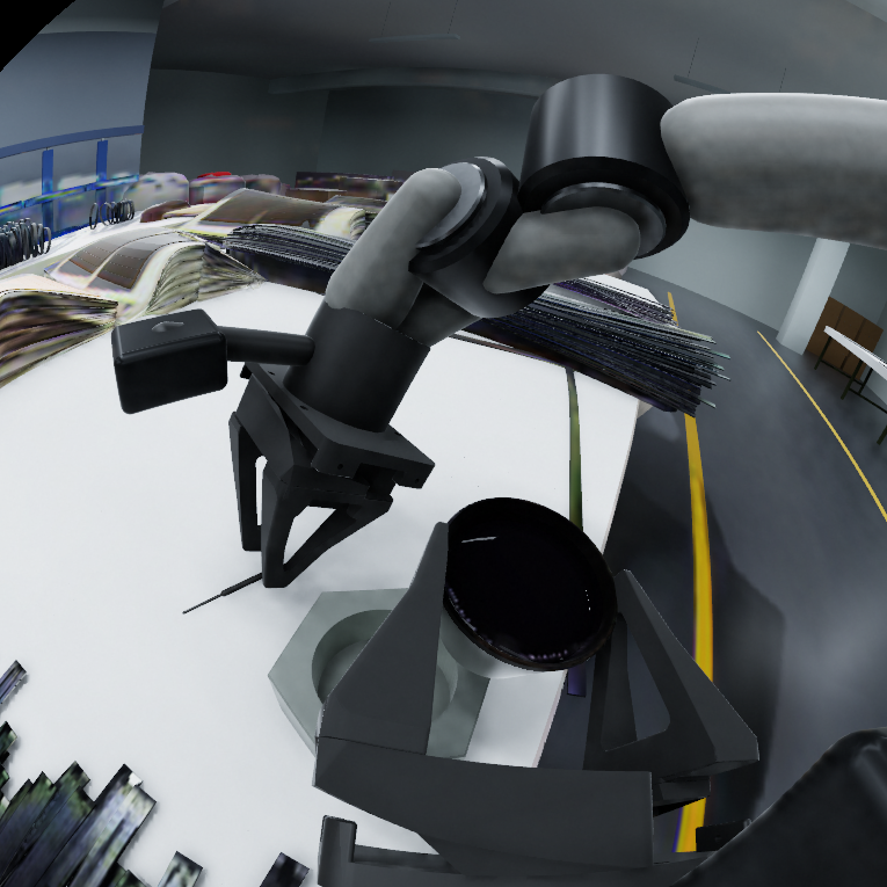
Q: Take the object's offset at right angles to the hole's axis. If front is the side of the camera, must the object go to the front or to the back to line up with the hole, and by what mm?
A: To the front, 12.7 mm.

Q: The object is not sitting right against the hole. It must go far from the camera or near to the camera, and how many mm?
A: Near to the camera, by 12.7 mm.

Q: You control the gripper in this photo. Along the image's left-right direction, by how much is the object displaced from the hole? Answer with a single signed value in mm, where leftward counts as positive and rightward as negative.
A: -38.9 mm

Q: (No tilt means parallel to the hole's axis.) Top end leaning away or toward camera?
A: toward

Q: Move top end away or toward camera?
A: away

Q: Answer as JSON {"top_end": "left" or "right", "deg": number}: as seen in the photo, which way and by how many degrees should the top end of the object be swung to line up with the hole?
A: {"top_end": "left", "deg": 9.7}
